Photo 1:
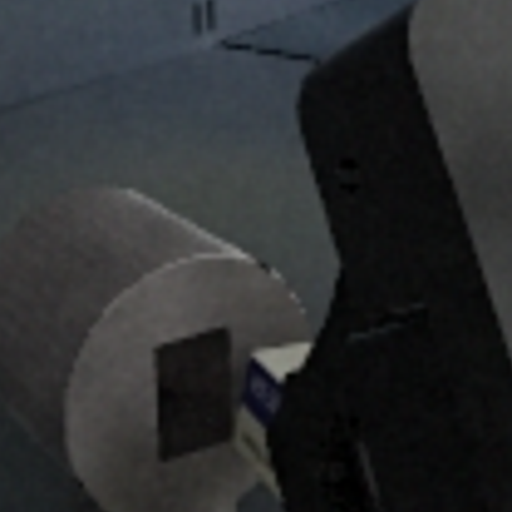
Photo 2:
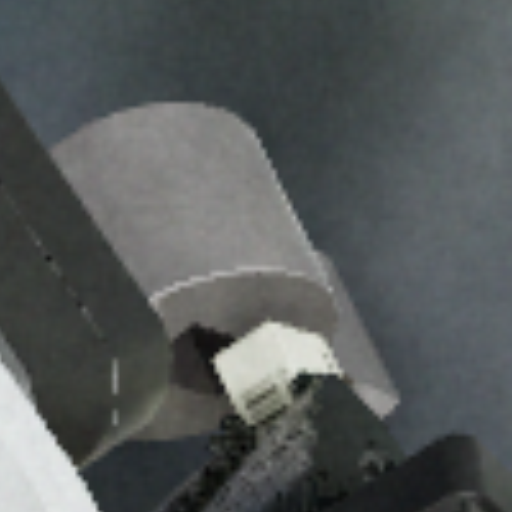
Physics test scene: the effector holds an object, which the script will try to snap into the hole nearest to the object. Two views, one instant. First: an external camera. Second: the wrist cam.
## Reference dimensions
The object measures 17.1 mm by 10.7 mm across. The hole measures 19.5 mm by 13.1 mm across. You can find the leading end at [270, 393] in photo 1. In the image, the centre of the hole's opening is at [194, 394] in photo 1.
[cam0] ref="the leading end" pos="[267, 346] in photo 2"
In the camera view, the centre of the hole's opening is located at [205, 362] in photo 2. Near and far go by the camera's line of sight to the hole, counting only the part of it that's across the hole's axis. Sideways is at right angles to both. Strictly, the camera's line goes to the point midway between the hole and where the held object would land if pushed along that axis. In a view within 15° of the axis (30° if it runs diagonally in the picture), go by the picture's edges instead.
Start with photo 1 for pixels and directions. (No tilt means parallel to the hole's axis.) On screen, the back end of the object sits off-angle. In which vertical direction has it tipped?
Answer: Down

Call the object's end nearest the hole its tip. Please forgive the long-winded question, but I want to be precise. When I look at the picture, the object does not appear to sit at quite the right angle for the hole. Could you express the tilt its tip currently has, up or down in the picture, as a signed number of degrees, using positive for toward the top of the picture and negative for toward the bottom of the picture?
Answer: +8°

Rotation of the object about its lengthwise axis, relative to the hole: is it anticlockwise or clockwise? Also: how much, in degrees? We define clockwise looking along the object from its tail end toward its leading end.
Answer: Clockwise, 6°

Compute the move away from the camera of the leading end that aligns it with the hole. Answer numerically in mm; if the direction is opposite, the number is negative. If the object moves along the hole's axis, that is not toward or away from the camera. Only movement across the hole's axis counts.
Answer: -8.0

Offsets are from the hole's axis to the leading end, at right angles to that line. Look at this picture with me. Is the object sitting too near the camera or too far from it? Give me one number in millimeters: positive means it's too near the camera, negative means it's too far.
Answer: -8.0 mm
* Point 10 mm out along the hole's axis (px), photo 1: [233, 425]
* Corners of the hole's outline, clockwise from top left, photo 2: [133, 372], [193, 323], [275, 351], [217, 398]
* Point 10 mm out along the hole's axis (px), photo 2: [227, 415]
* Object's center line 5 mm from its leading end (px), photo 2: [281, 375]
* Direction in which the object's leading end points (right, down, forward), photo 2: [-0.41, -0.72, 0.56]
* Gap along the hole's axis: 4.2 mm
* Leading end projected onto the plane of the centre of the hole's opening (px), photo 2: [258, 324]
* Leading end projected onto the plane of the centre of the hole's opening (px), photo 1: [252, 381]

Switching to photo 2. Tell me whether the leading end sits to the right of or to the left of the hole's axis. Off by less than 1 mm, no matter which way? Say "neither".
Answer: Right

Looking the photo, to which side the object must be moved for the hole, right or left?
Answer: Left
